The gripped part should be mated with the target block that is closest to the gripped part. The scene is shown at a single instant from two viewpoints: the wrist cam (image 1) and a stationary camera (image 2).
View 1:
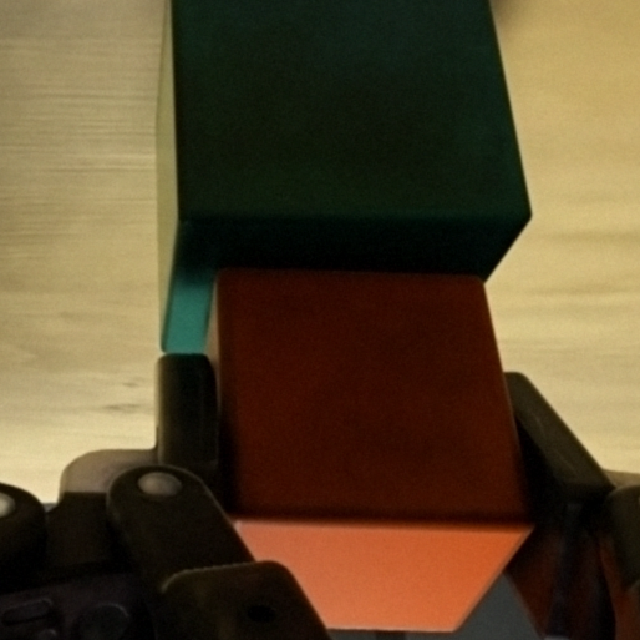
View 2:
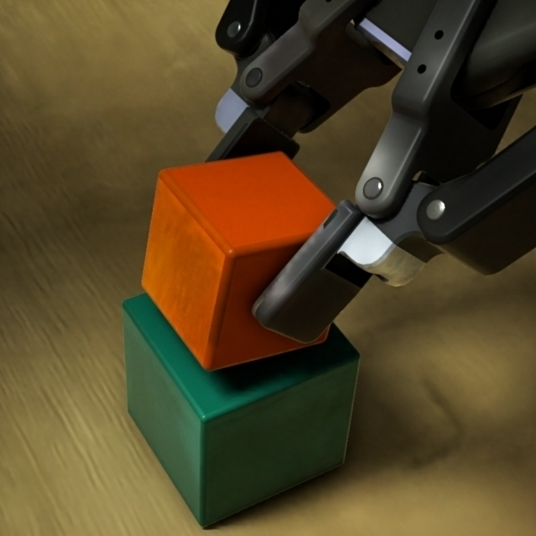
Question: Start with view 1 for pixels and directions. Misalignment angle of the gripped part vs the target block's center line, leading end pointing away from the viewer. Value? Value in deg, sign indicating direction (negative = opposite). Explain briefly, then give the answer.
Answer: If it were straight, the gripped part would be seen about 68° from end-on
It's seen about 57° from end-on
Its tail end leans 68 - 57 = 11° toward the viewer, so its leading end points away from the viewer
Answer: 11

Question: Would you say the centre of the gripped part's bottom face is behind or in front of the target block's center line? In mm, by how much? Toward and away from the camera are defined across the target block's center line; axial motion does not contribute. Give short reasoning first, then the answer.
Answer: View 1: leading end at (328, 339), target block at (325, 296)
View 2: leading end at (232, 315), target block at (239, 326)
Let g be the gap along the axis, d the offset away from view 1's camera, and s the offset to the right in view 1
s ≈ -0.1 mm
In view 1 it looks 6.9 mm out along the axis: 0.91 g + 0.42 d = 6.9
In view 2 it looks 3.0 mm out along the axis: 0.69 g - 0.51 d - 0.52 s = 3.0
Solving: g = 6.3 mm, d = 2.8 mm
Answer: 2.8 mm behind

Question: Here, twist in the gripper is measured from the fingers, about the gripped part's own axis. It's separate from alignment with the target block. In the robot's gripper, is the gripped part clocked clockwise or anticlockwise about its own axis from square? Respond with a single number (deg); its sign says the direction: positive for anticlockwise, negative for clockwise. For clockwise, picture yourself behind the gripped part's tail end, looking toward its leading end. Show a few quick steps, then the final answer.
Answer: Across its leading end, its midline runs from (205, 335) to (451, 343)
Square in the fingers, that would run from (206, 335) to (451, 343)
So it's rolled about 0°
Answer: 0

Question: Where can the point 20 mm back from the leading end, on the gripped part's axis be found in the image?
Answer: (340, 452)

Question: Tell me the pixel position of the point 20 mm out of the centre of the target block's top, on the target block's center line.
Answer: (337, 416)

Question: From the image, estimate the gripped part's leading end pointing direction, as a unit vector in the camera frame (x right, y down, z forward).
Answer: [0.02, -0.80, 0.60]

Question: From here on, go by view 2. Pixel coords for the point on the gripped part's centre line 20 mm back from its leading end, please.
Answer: (245, 257)

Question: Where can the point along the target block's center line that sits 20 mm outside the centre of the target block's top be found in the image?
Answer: (242, 275)

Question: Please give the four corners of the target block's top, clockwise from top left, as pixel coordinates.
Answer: (119, 299), (271, 244), (363, 354), (202, 421)

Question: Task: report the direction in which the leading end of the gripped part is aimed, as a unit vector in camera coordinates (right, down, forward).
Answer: [-0.19, 0.79, 0.58]

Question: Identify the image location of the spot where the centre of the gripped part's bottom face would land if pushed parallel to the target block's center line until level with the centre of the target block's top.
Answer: (231, 330)

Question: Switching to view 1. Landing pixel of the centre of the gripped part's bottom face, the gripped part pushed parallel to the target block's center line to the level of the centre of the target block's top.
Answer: (325, 303)

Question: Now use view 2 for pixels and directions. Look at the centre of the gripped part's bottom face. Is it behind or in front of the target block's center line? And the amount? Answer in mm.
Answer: 1.8 mm in front
